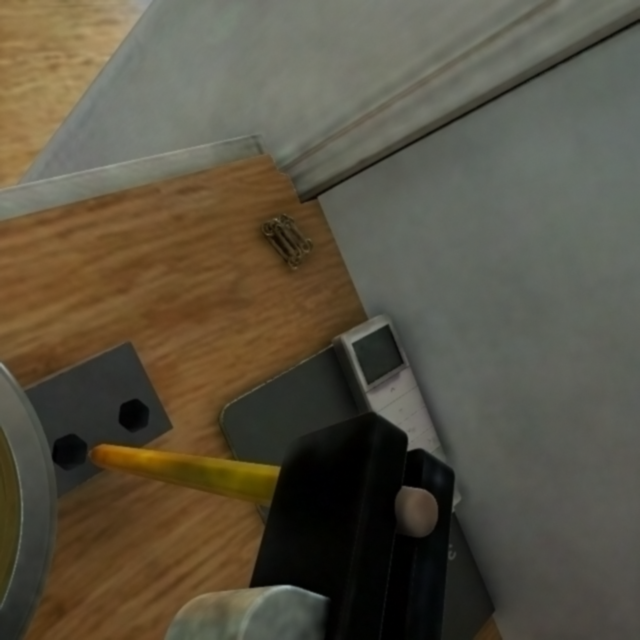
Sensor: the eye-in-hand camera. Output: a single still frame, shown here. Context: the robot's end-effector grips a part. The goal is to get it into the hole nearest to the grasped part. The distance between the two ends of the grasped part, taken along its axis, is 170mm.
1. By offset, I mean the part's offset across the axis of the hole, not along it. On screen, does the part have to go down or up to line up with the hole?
Up

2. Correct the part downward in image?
No

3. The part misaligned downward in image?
Yes

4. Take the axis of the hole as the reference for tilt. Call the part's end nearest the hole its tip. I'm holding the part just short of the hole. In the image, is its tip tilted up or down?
Up

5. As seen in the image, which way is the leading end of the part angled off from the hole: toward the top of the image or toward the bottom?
top

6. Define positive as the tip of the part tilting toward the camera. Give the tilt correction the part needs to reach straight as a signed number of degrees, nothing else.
4

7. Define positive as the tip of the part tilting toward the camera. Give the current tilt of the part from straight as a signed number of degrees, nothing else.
-4

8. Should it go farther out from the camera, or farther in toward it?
Farther in toward the camera, 3 mm.
